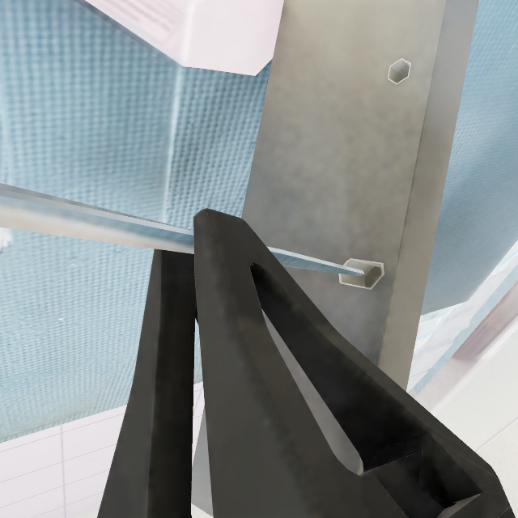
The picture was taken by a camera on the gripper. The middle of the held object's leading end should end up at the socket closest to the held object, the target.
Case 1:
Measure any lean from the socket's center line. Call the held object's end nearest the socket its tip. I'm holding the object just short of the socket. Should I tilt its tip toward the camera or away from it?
Toward the camera.
